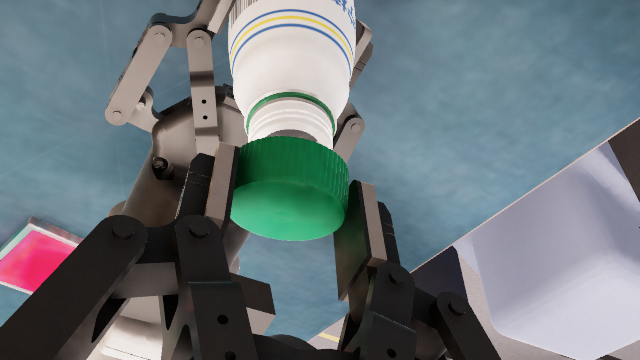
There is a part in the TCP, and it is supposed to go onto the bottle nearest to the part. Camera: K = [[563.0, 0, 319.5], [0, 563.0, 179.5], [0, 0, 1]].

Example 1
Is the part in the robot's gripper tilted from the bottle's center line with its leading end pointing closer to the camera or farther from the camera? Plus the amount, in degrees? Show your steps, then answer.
If it were straight, the part would be seen about 47° from end-on
It's seen about 56° from end-on
Its tail end leans 56 - 47 = 9° farther from the camera, so its leading end points closer to the camera
Final answer: Closer, 9°
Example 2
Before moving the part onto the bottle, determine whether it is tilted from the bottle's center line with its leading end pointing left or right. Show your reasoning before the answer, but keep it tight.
Leading end at (289,172)
10 mm back along its center line: (286,196)
If it were straight, that would be at (289,194)
The difference has a component of 2.5 px left
At about 2.95 px/mm, that's 2.5 / 2.95 = 0.8 mm
Its tail end leans asin(0.8 / 10) = 5° that way, so its leading end points right
Final answer: Right
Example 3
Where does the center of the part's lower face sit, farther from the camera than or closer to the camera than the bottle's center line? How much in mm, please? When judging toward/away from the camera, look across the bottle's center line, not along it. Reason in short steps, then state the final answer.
Leading end at (289,172), bottle at (290,152)
Gap along the axis ≈ 29.4 mm
Pushed straight on, it lands at (290,116)
Its miss has a component of 36.1 px closer to the camera
Scale that way ≈ 1.83 px/mm
Offset = 36.1 / 1.83 = 19.7 mm
Final answer: Closer, 19.7 mm
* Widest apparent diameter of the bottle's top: 83 px
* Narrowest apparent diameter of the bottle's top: 58 px
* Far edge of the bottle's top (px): (289,180)
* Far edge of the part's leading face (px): (290,203)
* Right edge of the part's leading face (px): (349,178)
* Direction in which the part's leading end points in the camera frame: [0.07, -0.83, 0.55]
